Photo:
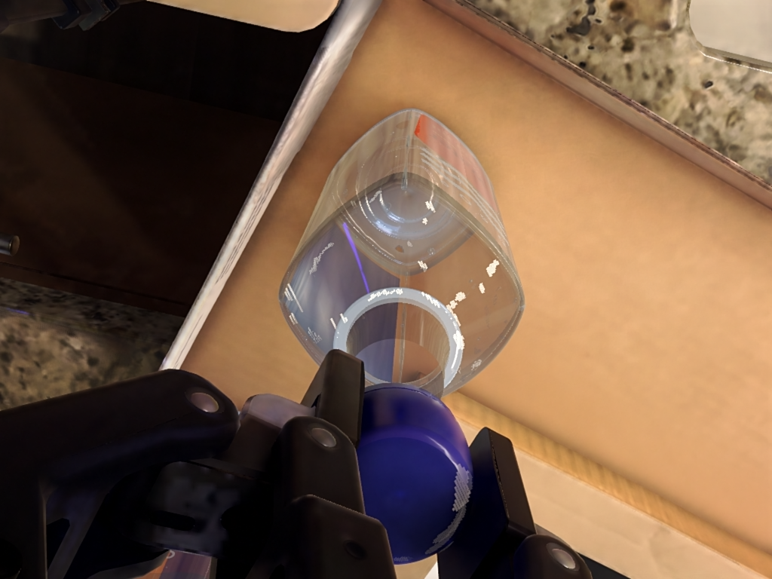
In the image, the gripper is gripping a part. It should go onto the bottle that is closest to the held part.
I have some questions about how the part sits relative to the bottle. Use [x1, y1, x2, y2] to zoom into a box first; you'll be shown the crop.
[190, 239, 530, 579]
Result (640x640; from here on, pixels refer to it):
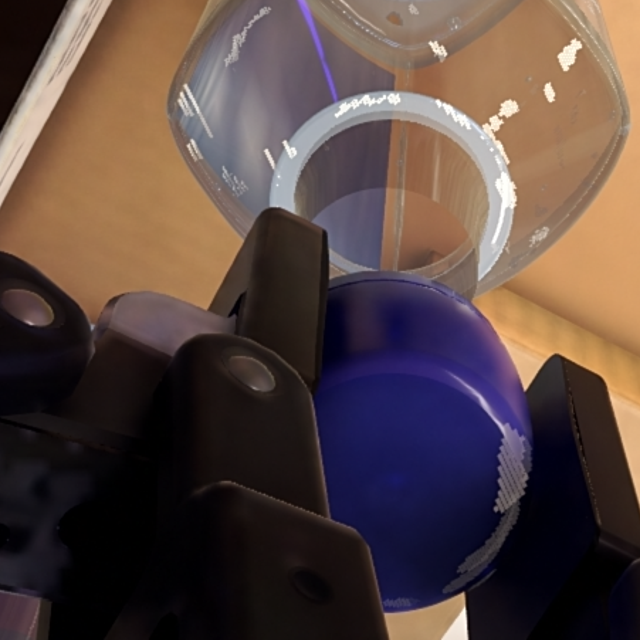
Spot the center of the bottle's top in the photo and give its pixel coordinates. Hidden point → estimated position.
x=386, y=271
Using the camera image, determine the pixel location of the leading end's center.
x=378, y=393
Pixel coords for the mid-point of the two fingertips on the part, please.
x=398, y=356
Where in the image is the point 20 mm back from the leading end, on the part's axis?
x=388, y=483
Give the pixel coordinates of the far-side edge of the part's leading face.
x=370, y=515
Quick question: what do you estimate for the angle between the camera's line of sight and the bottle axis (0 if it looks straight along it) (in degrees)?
28.8°
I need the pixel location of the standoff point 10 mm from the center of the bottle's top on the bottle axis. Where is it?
x=383, y=312
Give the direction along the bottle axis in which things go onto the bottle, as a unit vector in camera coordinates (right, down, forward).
[0.05, -0.38, 0.93]
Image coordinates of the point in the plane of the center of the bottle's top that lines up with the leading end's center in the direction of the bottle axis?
x=386, y=275
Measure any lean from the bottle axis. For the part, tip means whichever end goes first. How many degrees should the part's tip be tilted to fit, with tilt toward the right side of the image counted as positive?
4.6°
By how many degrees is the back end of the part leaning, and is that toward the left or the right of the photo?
4.6°, toward the right.
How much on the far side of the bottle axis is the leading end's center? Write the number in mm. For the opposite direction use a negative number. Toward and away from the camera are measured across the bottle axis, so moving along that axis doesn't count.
1
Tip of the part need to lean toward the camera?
Yes
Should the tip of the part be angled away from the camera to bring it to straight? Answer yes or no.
no
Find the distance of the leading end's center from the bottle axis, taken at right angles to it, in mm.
1 mm
